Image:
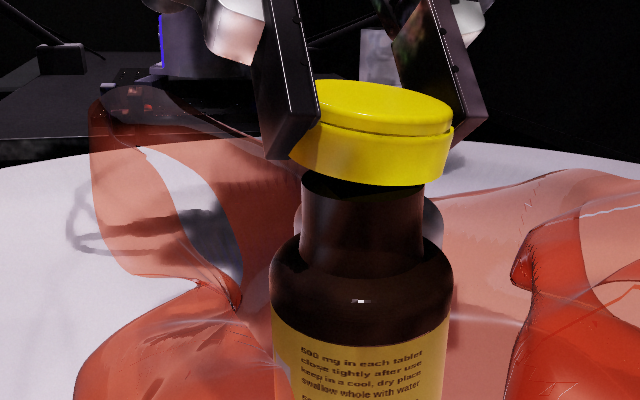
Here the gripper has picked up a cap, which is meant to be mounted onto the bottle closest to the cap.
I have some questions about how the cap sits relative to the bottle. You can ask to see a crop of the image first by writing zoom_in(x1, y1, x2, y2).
zoom_in(270, 50, 520, 300)
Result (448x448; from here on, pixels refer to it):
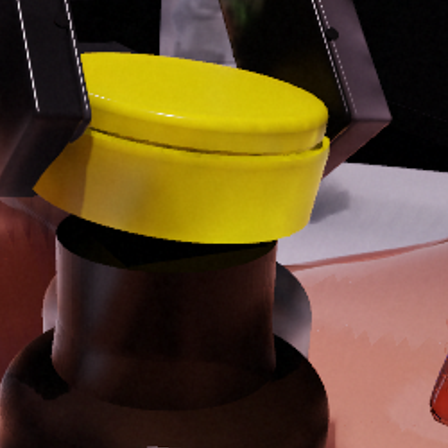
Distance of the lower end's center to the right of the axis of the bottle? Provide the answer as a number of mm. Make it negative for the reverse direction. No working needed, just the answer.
0.0
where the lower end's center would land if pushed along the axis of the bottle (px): (166, 230)
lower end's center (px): (167, 189)
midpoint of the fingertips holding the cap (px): (192, 166)
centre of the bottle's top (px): (166, 231)
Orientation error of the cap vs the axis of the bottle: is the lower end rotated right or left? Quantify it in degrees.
left, 7 deg
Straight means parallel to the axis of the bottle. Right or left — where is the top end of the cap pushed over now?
It is pushed over to the right.
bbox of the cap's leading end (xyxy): [26, 147, 309, 243]
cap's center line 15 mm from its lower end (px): (185, 83)
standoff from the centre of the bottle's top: 6.1 mm
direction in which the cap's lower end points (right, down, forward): [-0.13, 0.91, 0.39]
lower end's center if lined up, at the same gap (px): (167, 189)
